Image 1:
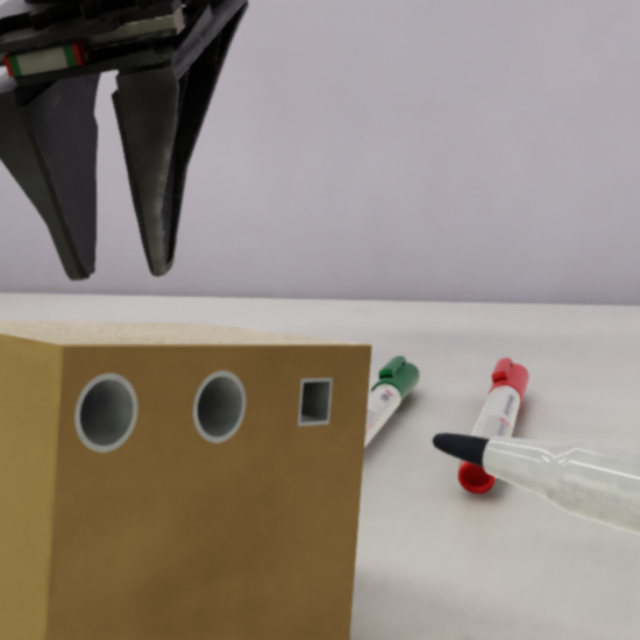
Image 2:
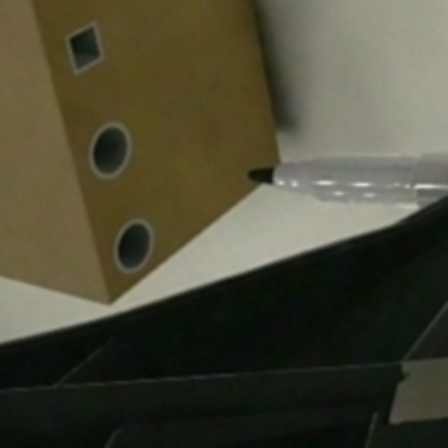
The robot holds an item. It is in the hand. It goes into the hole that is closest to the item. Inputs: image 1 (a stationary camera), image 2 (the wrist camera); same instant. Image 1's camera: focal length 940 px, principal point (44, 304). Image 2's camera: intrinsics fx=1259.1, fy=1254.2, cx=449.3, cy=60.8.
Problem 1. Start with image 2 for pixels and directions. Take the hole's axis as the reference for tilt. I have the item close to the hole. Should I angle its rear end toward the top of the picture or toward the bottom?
Bottom
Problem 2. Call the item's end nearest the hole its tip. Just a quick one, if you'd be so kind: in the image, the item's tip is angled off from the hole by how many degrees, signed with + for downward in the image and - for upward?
+7°
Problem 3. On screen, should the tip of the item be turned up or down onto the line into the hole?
up
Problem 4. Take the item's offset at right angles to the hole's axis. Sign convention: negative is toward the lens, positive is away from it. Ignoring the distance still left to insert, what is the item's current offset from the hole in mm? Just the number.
-2.2
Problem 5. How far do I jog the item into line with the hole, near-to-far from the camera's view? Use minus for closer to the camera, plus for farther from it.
+2.2 mm
